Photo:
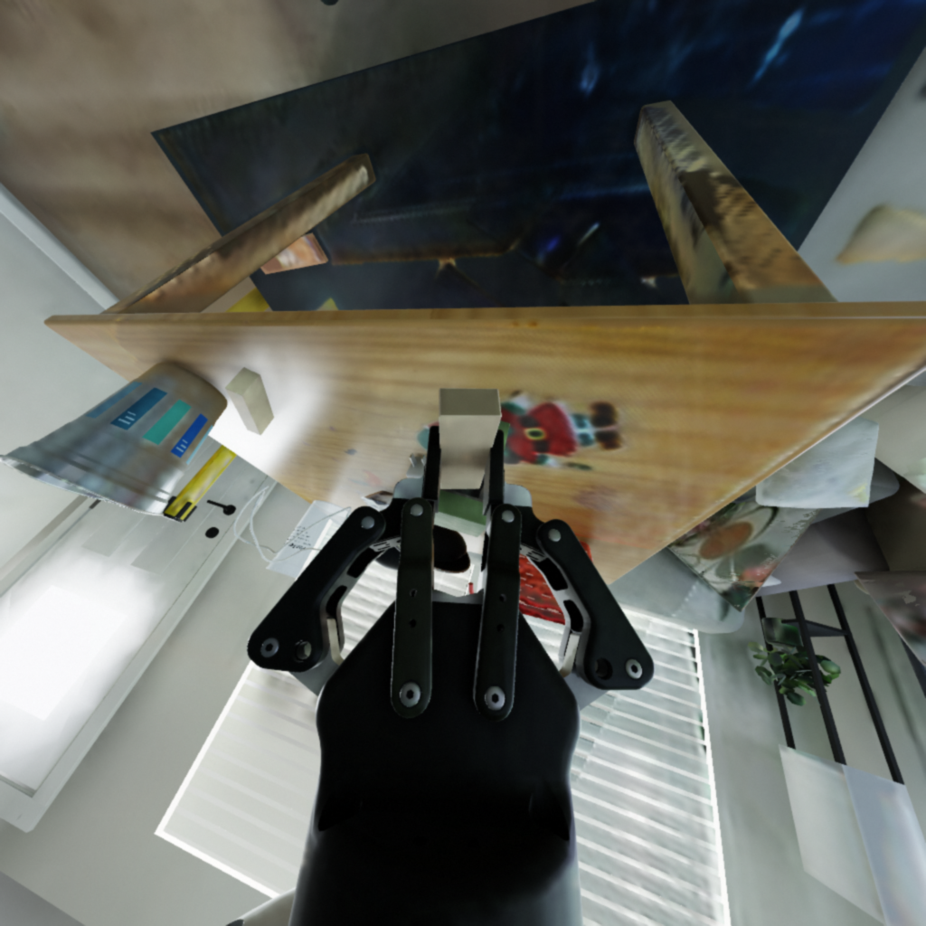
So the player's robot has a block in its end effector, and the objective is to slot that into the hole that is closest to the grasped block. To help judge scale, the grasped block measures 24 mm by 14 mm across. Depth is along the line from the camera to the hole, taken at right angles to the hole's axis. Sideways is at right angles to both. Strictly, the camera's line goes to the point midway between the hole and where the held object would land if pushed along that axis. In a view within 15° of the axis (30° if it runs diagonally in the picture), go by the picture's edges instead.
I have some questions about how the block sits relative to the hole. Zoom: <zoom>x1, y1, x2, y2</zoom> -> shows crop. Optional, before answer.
<zoom>360, 370, 510, 520</zoom>
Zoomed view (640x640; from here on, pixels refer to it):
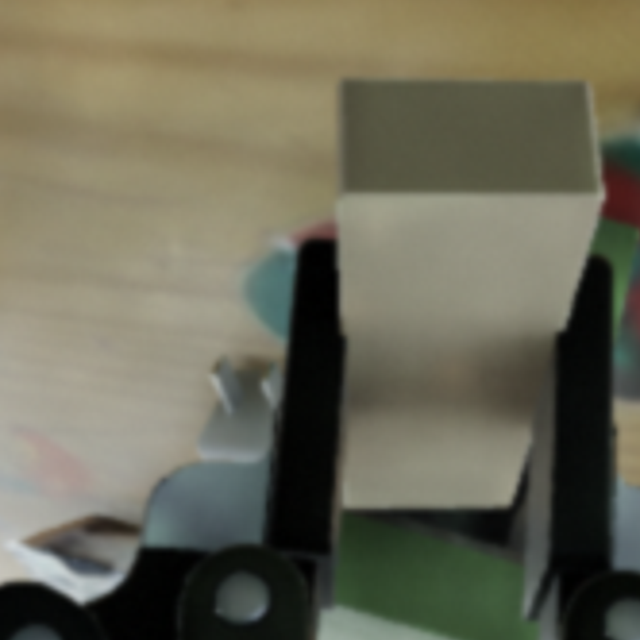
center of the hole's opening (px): (456, 483)
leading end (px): (426, 464)
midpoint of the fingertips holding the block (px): (451, 286)
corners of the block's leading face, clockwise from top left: (343, 421), (505, 420), (511, 508), (343, 510)
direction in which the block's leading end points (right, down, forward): [-0.06, 0.45, 0.89]
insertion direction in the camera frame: [-0.17, 0.45, 0.88]
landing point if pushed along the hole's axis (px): (416, 489)
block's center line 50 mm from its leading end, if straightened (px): (497, 282)

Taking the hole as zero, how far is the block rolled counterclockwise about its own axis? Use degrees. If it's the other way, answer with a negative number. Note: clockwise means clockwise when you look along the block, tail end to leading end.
17

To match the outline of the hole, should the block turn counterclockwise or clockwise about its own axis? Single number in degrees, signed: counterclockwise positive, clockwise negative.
-17

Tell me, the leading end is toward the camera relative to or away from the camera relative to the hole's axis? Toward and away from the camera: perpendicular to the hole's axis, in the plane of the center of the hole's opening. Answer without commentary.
toward

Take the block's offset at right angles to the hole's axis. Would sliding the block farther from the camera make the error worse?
No

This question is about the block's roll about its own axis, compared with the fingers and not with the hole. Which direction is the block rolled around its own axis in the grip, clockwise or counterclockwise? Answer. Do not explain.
counterclockwise

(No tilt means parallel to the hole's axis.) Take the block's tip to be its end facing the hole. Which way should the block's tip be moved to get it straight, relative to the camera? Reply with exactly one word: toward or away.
toward

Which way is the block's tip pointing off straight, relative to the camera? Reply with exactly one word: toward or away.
away

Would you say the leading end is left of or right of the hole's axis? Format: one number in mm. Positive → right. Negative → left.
-5
